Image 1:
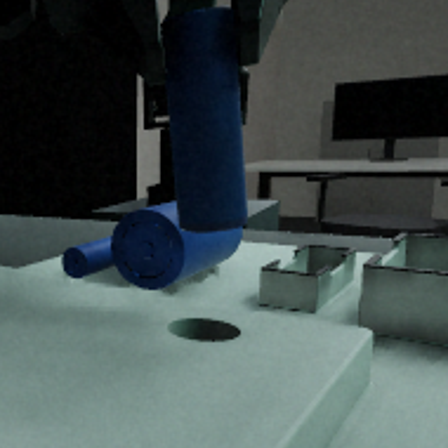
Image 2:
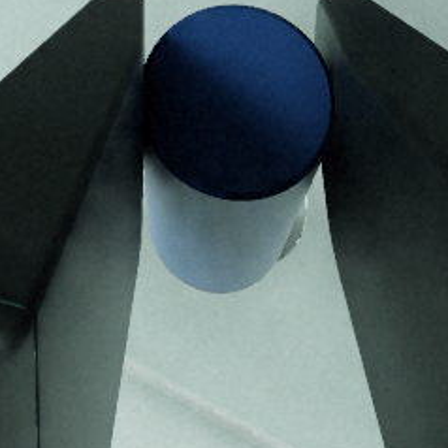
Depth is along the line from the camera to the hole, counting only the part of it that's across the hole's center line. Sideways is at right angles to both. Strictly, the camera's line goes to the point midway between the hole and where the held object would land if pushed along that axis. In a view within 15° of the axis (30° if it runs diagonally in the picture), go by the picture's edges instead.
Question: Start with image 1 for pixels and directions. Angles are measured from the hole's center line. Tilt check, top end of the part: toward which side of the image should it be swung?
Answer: Right

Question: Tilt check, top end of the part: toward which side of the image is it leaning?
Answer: Left

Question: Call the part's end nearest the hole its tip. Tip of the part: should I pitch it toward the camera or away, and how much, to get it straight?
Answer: Toward, 3.5°

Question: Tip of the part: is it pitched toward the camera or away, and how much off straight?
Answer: Away, 3.5°

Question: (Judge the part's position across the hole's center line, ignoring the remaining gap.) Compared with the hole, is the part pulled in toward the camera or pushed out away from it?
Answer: Pushed out

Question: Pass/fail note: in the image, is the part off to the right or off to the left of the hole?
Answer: Off to the right
